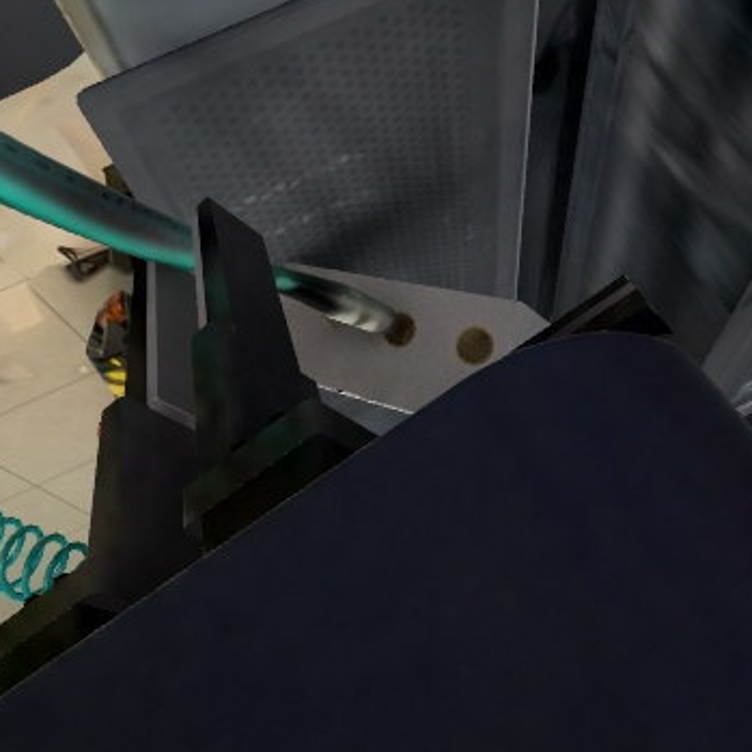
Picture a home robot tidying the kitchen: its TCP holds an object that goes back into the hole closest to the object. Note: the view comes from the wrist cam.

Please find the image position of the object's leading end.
(383, 319)
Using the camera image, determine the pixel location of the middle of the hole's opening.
(399, 329)
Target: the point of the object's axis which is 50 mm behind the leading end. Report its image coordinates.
(303, 285)
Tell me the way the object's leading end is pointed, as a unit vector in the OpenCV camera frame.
[0.57, 0.30, 0.77]
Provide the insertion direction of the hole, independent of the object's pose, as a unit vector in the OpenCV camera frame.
[0.56, 0.34, 0.76]
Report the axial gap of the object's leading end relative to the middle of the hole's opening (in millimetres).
5.9 mm
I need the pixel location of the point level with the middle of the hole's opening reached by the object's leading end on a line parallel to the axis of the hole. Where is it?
(391, 323)
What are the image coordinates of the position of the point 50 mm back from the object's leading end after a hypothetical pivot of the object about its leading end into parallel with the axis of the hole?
(304, 279)
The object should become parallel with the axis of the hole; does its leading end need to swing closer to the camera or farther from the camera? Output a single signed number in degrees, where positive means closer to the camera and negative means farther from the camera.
0.8
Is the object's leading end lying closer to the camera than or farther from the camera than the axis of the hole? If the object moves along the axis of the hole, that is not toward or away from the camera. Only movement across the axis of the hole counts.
Farther
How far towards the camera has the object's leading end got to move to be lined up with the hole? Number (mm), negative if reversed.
3.8
